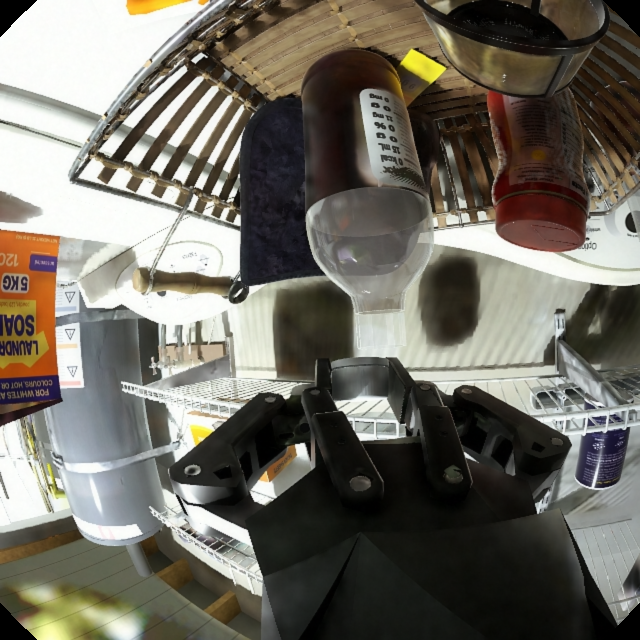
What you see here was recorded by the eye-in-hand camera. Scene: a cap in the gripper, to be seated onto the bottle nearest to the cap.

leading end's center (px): (359, 361)
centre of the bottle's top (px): (381, 347)
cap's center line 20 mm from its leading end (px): (361, 399)
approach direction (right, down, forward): [-0.07, -1.00, 0.04]
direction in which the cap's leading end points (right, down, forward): [-0.03, -0.95, 0.30]
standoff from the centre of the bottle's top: 7.4 mm
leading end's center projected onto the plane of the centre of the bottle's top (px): (358, 348)

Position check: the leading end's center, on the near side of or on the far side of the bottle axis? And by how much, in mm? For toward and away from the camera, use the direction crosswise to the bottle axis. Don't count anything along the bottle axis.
Hard to tell from this view: probably between 7.0 mm to the near side and 21.0 mm to the far side. A closer look or another angle would help.

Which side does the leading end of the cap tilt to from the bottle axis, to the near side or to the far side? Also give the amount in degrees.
far side, 15°

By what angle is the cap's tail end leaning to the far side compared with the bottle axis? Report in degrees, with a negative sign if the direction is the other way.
-15

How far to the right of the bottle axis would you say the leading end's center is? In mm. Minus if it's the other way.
-12.1

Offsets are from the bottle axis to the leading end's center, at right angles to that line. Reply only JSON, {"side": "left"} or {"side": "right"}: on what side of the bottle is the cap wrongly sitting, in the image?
{"side": "left"}
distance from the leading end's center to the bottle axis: 12.5 mm
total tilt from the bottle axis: 15°
